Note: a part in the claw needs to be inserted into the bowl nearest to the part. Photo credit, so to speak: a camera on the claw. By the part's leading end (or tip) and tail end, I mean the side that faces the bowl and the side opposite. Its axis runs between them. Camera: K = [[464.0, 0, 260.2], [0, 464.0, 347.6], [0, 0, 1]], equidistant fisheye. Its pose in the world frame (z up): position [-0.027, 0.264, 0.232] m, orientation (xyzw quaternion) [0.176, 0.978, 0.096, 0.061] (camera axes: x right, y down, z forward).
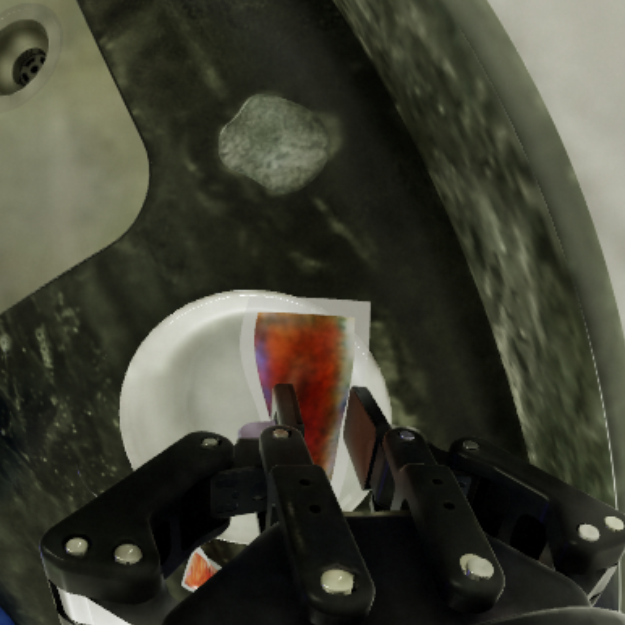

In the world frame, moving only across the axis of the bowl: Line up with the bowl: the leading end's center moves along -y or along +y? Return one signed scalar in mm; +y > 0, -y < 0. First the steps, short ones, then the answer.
Move right ≈ -15.3 mm, along [-0.87, 0.50, 0.00]
Move to the far side ≈ 14.5 mm, along [0.50, 0.87, 0.00]
y: -15.3 × 0.5 + 14.5 × 0.87 = 5.0 mm
=> +5.0
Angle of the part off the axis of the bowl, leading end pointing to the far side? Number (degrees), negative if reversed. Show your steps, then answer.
Leading end at [292, 418]
10 mm back along its center line: [295, 429]
If it were straight, that would be at [292, 428]
The difference has a component of 0.9 px to the far side
At about 2.56 px/mm, that's 0.9 / 2.56 = 0.4 mm
Its tail end leans asin(0.4 / 10) = 2° that way, so its leading end points to the near side
=> -2
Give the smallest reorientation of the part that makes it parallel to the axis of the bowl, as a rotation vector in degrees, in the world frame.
[5, 5, 0]
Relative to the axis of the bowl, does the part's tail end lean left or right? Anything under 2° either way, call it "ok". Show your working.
Leading end at [292, 418]
10 mm back along its center line: [295, 429]
If it were straight, that would be at [292, 428]
The difference has a component of 3.3 px right
At about 2.76 px/mm, that's 3.3 / 2.76 = 1.2 mm
Its tail end leans asin(1.2 / 10) = 7° that way, so its leading end points left
=> right
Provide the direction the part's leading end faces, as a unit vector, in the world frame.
[0.09, -0.09, -0.99]
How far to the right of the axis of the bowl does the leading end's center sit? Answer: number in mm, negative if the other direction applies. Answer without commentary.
+15.3
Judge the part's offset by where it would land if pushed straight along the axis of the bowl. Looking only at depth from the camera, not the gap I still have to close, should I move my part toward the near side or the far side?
Toward the far side.
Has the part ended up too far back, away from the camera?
No
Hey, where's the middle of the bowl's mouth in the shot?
[251, 431]
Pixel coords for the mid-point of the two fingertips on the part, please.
[317, 410]
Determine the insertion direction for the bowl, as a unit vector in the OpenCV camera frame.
[0.09, -0.21, 0.97]
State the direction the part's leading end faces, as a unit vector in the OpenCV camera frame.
[-0.03, -0.26, 0.96]
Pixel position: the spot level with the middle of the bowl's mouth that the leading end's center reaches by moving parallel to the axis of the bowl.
[293, 405]
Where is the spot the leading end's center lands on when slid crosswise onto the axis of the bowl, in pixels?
[247, 445]
